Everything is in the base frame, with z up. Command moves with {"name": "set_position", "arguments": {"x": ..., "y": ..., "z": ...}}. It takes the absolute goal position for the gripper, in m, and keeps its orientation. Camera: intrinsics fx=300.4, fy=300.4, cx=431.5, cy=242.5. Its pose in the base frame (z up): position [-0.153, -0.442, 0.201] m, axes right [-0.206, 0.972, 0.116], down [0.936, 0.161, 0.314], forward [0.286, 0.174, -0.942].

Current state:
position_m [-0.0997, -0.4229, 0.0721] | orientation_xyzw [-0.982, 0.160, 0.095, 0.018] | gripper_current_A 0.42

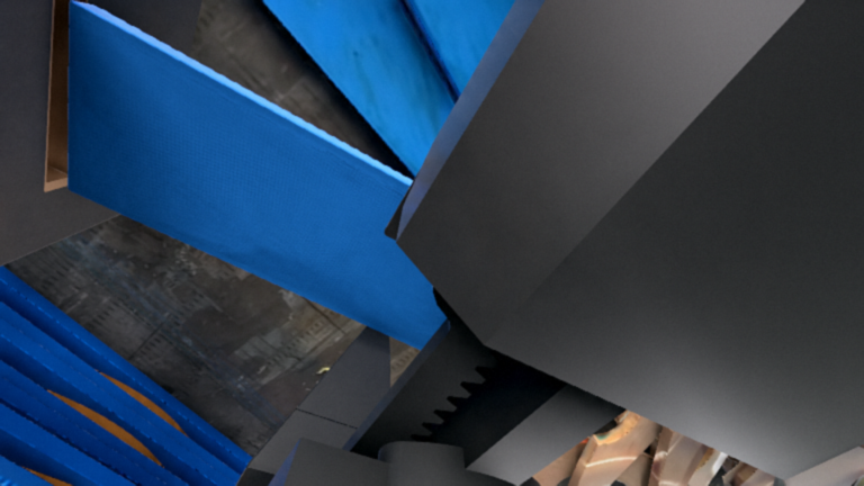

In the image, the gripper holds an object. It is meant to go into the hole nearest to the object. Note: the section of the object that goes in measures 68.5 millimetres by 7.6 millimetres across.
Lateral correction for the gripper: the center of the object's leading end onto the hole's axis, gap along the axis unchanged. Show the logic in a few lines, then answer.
Now at [-0.0997, -0.4229, 0.0721]
Move by [0.0012, -0.0005, -0.0034]
x: -0.0997 + 0.0012 = -0.0985
y: -0.4229 - 0.0005 = -0.4234
z: 0.0721 - 0.0034 = 0.0687
Answer: {"name": "set_position", "arguments": {"x": -0.0985, "y": -0.4234, "z": 0.0687}}
